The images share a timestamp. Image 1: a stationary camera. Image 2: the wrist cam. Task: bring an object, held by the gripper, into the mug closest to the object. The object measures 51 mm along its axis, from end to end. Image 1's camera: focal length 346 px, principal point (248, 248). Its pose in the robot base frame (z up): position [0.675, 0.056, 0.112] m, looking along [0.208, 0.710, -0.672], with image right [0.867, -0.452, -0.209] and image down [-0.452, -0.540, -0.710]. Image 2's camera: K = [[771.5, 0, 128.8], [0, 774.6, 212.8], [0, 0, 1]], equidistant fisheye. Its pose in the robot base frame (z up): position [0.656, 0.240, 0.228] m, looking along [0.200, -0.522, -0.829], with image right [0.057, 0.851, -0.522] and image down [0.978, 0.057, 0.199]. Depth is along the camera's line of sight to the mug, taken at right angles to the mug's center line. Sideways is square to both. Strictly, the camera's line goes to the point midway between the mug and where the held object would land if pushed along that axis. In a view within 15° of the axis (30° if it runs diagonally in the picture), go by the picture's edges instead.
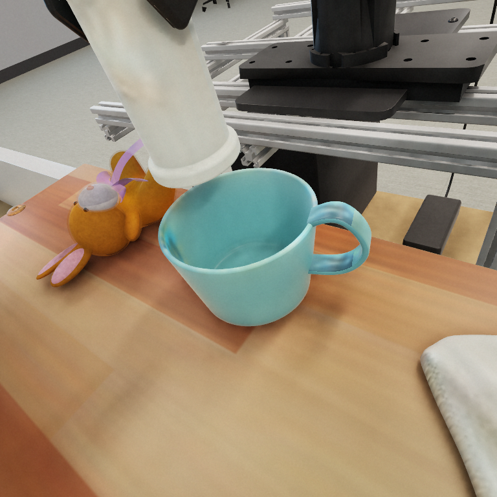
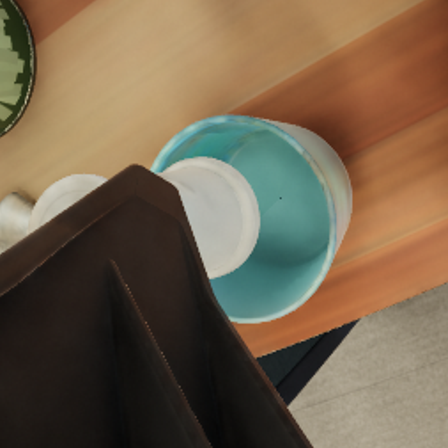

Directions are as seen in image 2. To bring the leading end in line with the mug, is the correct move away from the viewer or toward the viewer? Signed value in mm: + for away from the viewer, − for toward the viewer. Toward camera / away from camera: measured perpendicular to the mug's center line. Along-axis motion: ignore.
6

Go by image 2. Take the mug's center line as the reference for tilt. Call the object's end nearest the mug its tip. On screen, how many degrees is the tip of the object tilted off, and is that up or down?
4°, down

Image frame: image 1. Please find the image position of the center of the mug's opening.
(235, 211)

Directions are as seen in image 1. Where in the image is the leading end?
(196, 160)

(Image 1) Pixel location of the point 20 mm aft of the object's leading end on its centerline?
(171, 100)

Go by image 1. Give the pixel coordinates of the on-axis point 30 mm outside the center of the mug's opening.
(212, 134)

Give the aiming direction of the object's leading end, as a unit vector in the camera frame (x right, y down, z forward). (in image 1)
[0.26, 0.67, 0.70]

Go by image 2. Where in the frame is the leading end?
(206, 216)

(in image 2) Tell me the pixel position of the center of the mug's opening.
(233, 222)

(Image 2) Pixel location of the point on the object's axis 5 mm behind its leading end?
(196, 219)

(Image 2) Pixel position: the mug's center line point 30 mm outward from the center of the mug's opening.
(183, 248)

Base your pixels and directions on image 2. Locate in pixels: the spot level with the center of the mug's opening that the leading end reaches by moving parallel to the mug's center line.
(242, 199)

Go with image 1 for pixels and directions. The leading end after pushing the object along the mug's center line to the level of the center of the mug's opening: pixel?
(216, 215)

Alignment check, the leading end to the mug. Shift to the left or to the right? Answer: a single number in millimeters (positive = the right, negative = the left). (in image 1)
7

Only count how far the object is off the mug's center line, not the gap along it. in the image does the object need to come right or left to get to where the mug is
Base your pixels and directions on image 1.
right
